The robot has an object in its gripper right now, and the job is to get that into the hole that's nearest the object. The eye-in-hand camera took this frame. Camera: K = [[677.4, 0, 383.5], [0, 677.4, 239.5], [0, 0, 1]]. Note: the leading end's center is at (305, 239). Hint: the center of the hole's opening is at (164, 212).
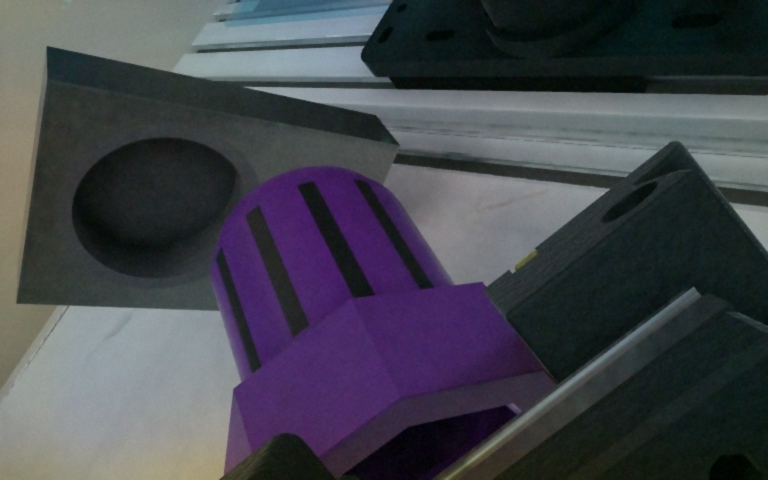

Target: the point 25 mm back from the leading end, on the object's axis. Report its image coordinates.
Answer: (336, 305)

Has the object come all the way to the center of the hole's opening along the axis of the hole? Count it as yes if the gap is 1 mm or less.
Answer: No

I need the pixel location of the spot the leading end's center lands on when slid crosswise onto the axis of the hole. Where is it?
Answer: (190, 320)

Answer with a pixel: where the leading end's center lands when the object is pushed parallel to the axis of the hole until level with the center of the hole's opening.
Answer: (259, 144)

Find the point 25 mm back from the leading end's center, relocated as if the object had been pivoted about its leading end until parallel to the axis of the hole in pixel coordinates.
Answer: (335, 301)

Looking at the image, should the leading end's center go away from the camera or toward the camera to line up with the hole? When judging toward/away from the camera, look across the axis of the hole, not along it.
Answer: Away

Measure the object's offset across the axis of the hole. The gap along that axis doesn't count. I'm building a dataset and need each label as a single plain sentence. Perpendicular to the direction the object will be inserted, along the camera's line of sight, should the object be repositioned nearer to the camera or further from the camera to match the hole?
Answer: It should be repositioned further from the camera.

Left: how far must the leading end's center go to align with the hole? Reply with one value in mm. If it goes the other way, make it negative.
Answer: 35.0

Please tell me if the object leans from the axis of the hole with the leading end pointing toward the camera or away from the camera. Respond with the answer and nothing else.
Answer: Toward
